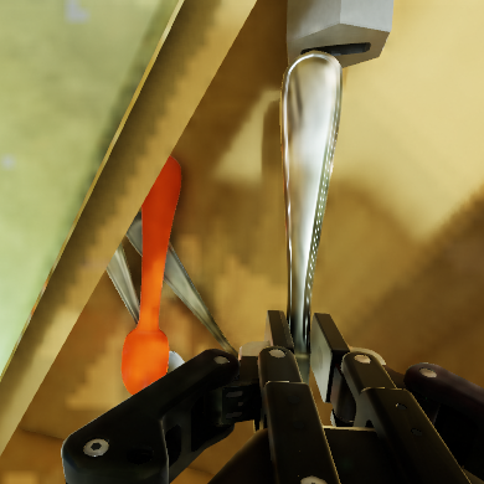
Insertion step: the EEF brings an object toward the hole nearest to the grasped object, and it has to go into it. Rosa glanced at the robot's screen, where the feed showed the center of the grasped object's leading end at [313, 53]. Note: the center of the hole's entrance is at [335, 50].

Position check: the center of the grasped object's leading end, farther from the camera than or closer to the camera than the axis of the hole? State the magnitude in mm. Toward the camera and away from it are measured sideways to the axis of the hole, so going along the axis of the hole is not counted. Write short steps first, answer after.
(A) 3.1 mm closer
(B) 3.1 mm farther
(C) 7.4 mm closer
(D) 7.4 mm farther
Leading end at [313, 53], hole at [335, 50]
Gap along the axis ≈ 3.2 mm
Pushed straight in, it lands at [314, 44]
Its miss has a component of 9.0 px closer to the camera
Scale that way ≈ 1.21 px/mm
Offset = 9.0 / 1.21 = 7.4 mm
So: C
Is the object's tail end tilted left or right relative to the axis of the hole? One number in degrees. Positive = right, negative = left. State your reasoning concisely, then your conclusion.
Leading end at [313, 53]
50 mm back along its center line: [305, 194]
If it were straight, that would be at [307, 194]
The difference has a component of 1.9 px left
At about 2.57 px/mm, that's 1.9 / 2.57 = 0.7 mm
Its tail end leans asin(0.7 / 50) = 1° that way, so its leading end points right
So: -1
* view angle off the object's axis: 69°
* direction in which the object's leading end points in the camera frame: [0.01, -0.98, -0.22]
